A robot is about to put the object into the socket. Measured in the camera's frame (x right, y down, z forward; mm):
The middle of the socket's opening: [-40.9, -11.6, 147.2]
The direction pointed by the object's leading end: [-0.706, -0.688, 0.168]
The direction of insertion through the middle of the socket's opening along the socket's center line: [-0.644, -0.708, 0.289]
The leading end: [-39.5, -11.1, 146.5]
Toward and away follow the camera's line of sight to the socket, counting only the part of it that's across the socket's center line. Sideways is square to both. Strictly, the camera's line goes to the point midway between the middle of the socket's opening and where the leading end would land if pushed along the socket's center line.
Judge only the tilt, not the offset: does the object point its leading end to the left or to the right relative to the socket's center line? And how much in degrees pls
left, 5°
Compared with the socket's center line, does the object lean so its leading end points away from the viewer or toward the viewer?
toward
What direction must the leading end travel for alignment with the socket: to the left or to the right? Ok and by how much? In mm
left, 1 mm
